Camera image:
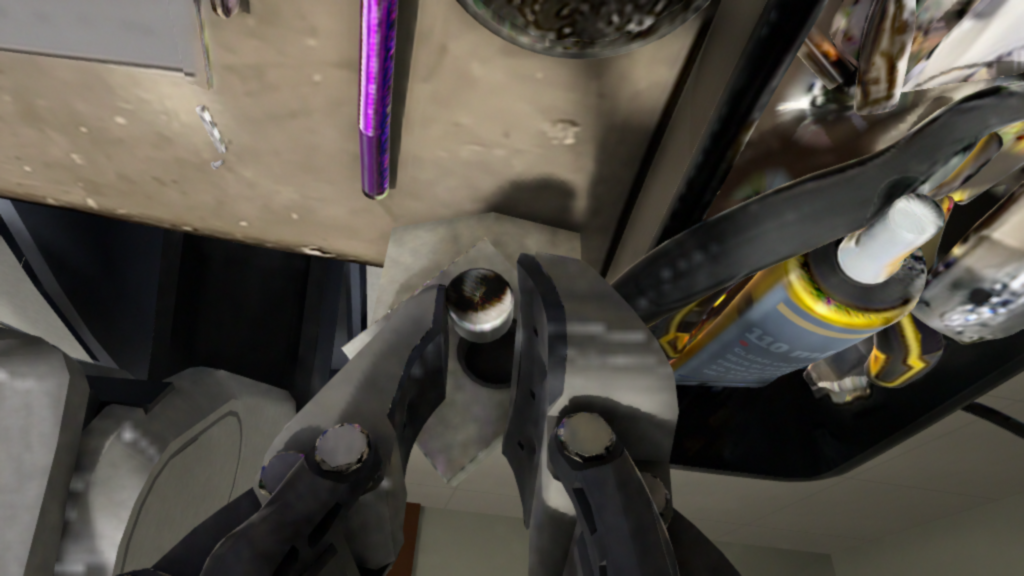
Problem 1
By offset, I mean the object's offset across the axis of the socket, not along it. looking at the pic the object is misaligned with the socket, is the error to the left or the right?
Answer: to the left

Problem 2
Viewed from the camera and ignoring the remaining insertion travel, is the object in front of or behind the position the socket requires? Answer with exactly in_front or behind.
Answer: behind

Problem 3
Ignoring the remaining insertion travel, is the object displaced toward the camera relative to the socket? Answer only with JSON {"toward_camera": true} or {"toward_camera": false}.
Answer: {"toward_camera": false}

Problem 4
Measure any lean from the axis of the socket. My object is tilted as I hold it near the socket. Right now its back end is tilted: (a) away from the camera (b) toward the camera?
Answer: b

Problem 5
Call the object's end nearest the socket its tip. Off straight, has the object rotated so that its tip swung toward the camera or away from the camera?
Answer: Away from the camera

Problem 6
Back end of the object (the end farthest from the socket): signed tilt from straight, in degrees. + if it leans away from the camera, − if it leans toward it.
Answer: -4°
